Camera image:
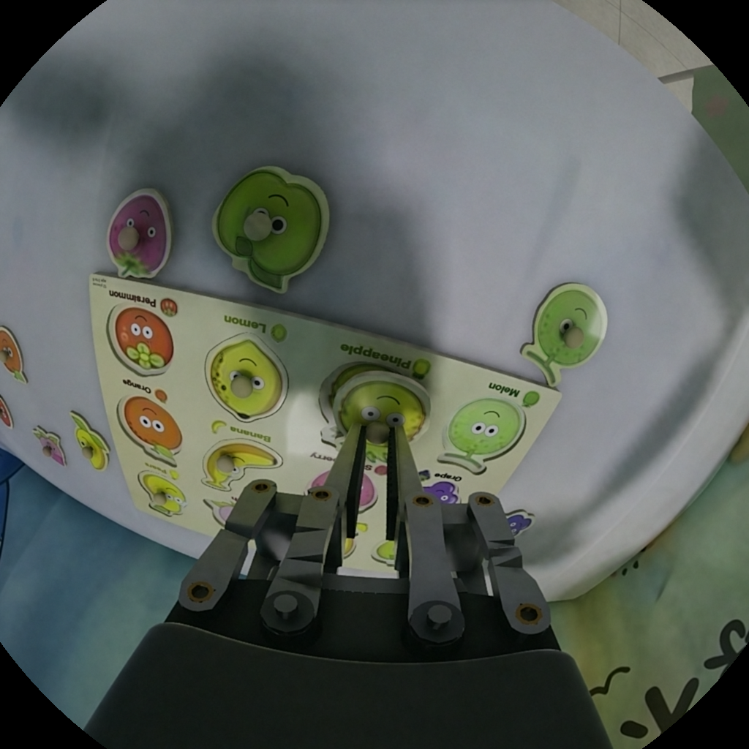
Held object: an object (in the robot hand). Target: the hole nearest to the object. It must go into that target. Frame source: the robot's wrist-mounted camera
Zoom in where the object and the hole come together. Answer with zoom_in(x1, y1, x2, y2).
zoom_in(250, 280, 500, 530)
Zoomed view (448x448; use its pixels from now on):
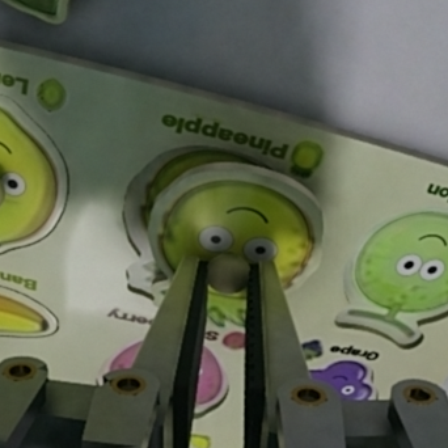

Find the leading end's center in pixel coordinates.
(231, 253)

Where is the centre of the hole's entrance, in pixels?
(200, 239)

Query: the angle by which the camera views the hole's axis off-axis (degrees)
35°

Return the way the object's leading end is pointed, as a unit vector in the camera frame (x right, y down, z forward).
[0.06, -0.55, 0.83]

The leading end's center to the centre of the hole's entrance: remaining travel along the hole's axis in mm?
9.8 mm

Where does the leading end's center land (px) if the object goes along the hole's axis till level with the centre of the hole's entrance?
(230, 234)

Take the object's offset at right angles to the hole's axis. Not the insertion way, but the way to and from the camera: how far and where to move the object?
2.1 mm farther from the camera

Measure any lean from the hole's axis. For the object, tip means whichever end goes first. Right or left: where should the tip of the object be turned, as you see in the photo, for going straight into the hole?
left

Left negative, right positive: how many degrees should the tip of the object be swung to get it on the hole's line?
-4°

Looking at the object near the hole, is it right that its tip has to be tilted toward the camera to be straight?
No

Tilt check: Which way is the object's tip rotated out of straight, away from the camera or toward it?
The tip is rotated 6° toward the camera.
